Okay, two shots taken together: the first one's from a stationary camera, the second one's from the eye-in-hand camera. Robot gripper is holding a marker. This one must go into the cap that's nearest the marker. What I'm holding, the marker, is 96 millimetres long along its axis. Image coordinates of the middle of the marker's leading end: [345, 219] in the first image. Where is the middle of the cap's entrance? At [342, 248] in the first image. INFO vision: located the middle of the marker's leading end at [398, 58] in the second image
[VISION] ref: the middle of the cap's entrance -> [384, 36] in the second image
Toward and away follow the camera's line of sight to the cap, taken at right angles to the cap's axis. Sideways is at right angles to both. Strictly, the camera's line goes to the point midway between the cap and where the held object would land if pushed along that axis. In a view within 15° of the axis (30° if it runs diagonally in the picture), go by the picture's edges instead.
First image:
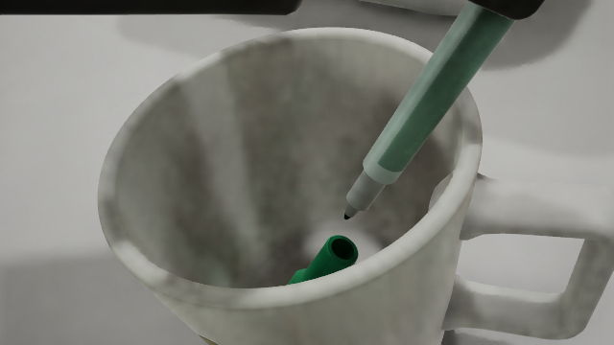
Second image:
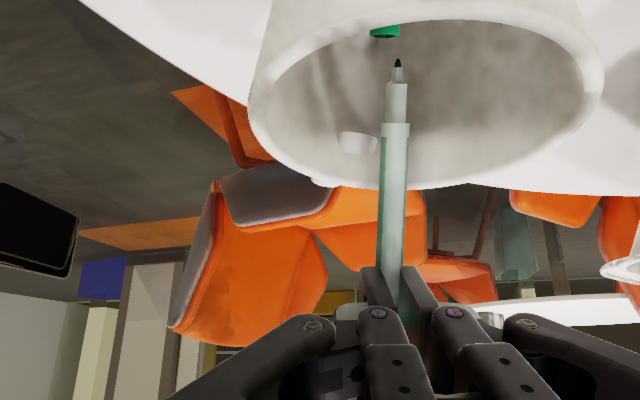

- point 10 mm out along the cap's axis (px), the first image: [357, 229]
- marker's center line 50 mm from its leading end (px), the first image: [437, 87]
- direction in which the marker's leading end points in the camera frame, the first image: [-0.37, 0.65, 0.66]
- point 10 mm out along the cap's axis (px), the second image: [382, 66]
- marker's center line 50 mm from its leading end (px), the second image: [391, 202]
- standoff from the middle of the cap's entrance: 7.4 mm
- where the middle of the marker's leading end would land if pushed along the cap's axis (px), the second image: [399, 35]
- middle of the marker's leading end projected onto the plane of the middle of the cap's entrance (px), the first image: [334, 233]
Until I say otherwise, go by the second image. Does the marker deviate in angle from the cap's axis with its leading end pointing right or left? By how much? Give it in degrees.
left, 1 degree
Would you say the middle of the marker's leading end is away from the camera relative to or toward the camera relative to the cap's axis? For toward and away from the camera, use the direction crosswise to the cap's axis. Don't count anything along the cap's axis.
toward
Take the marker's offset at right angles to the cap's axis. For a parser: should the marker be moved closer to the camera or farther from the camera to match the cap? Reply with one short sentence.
It should be moved farther from the camera.
